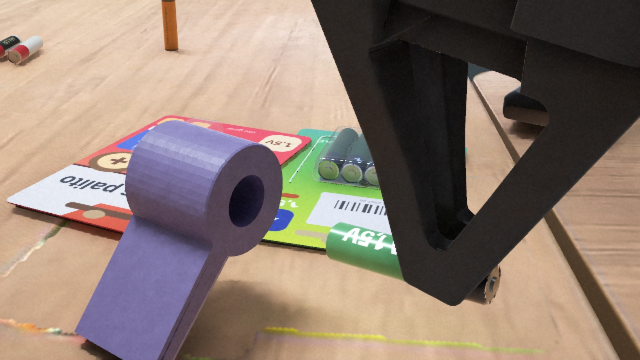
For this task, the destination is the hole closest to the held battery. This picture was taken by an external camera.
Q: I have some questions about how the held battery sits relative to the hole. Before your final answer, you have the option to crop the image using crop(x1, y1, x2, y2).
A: crop(140, 40, 460, 360)
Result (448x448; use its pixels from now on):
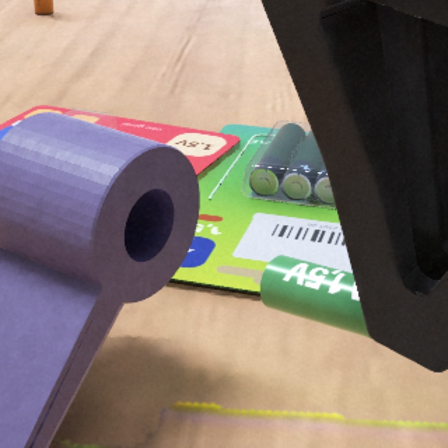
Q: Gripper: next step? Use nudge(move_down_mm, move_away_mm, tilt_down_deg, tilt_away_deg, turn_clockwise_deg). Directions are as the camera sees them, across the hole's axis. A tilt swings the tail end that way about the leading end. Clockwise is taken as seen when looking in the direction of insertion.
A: nudge(-2.2, 4.1, 4, 2, 0)
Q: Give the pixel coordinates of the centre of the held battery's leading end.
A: (273, 281)
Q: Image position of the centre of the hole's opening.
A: (149, 225)
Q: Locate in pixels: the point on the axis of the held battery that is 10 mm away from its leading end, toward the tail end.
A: (319, 293)
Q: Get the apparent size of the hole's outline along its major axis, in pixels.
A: 76
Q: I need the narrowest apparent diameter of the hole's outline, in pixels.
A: 45
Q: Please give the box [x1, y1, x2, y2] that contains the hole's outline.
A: [124, 188, 174, 262]
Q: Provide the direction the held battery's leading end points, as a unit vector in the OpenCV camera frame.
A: [-0.82, -0.18, 0.55]
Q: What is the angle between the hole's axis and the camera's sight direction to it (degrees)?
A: 53
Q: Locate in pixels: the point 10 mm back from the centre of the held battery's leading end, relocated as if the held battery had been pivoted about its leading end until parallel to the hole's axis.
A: (319, 297)
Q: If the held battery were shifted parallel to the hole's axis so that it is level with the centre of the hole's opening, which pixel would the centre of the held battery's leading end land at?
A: (135, 231)
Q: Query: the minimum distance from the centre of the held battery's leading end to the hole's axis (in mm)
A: 4.6
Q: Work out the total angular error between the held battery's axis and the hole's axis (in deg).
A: 4
